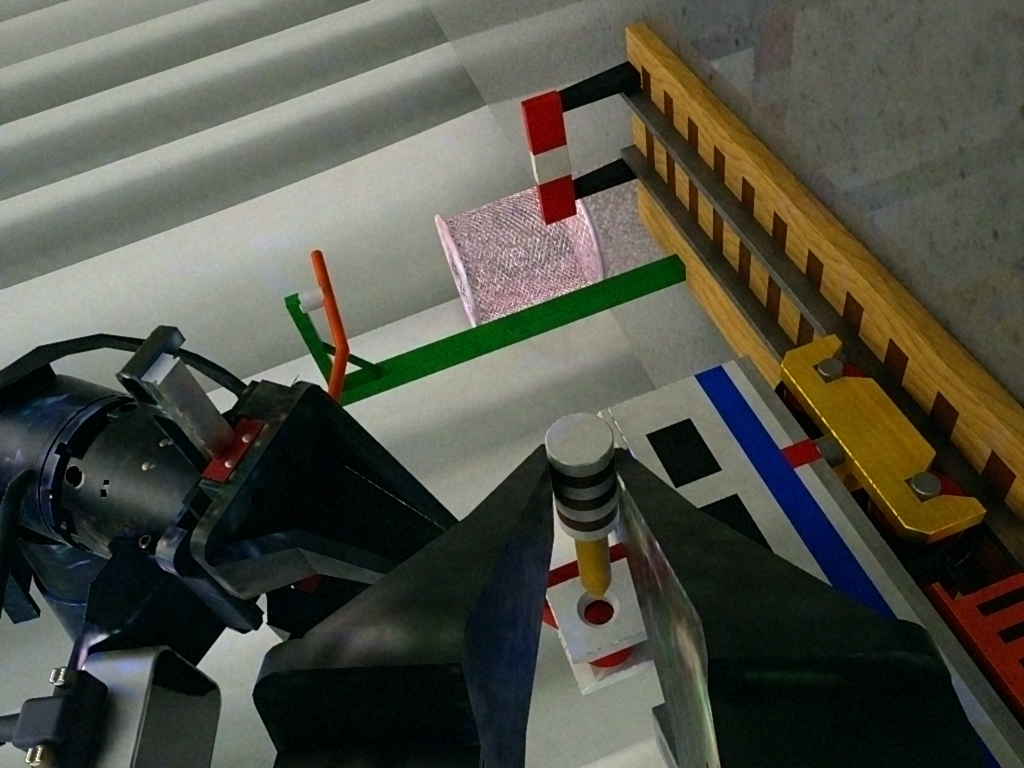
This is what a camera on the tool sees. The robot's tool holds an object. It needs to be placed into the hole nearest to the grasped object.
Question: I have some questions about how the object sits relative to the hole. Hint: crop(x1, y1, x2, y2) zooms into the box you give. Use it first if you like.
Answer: crop(530, 510, 680, 660)
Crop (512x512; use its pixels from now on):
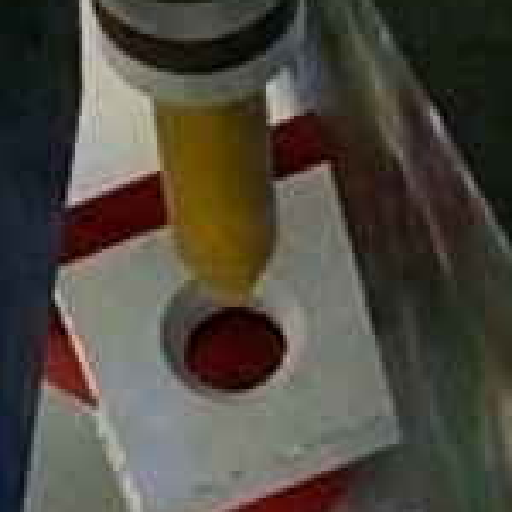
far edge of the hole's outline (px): [221, 276]
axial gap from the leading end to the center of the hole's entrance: 14 mm
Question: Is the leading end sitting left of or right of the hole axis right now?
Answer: right
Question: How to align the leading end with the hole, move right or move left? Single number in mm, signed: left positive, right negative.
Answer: 1
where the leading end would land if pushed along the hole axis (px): [244, 364]
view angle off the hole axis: 25.3°
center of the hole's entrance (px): [231, 334]
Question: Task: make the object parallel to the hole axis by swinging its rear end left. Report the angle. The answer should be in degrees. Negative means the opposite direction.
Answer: 1.2
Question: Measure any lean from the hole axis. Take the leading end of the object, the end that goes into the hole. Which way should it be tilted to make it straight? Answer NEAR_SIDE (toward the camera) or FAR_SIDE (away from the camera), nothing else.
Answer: FAR_SIDE
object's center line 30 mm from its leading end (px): [205, 65]
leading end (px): [231, 286]
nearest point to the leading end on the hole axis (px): [218, 255]
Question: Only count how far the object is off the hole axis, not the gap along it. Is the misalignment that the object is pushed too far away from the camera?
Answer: No
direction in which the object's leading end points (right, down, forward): [0.13, 0.68, 0.72]
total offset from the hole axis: 3 mm
